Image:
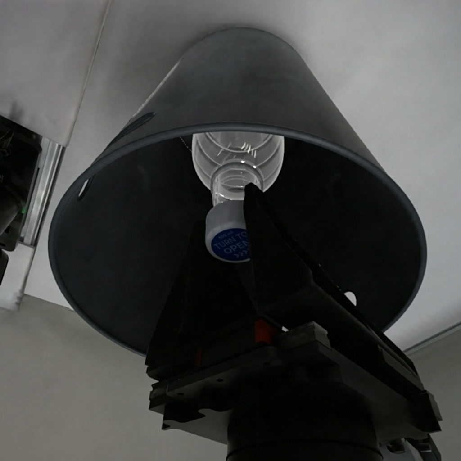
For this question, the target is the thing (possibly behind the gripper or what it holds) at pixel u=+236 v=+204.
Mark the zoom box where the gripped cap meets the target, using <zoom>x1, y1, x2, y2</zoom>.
<zoom>180, 160, 280, 260</zoom>
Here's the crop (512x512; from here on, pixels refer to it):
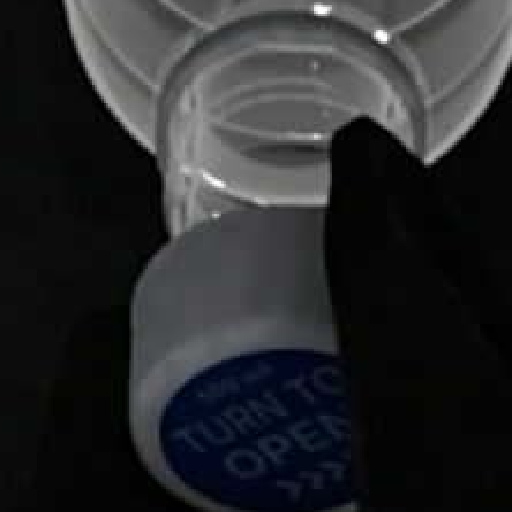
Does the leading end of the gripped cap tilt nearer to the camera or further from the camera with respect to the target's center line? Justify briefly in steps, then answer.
Leading end at (282, 316)
10 mm back along its center line: (284, 387)
If it were straight, that would be at (280, 382)
The difference has a component of 5.3 px further from the camera
At about 7.38 px/mm, that's 5.3 / 7.38 = 0.7 mm
Its rear end leans asin(0.7 / 10) = 4° that way, so its leading end points nearer to the camera
So: Nearer
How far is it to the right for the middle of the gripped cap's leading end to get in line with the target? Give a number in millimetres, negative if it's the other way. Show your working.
Leading end at (282, 316), target at (287, 228)
Gap along the axis ≈ 12.4 mm
Pushed straight on, it lands at (285, 242)
Its miss has a component of 1.1 px to the left
Scale that way ≈ 9.25 px/mm
Offset = 1.1 / 9.25 = 0.1 mm
So: 0.1
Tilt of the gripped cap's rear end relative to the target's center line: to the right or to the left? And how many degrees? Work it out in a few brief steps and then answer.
Leading end at (282, 316)
10 mm back along its center line: (284, 387)
If it were straight, that would be at (280, 382)
The difference has a component of 4.2 px to the right
At about 10.1 px/mm, that's 4.2 / 10.1 = 0.4 mm
Its rear end leans asin(0.4 / 10) = 2° that way, so its leading end points to the left
So: 2° right
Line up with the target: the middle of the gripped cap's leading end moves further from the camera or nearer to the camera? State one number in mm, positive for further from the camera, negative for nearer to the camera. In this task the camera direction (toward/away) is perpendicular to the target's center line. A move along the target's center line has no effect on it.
-2.0
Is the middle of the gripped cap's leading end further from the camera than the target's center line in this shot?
Yes
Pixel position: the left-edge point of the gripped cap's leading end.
(131, 315)
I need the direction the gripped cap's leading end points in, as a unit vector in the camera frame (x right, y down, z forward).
[-0.01, -0.72, 0.69]
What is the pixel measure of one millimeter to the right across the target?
9.3
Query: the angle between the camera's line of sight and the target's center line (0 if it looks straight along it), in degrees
38
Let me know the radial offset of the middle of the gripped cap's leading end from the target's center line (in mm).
2.0
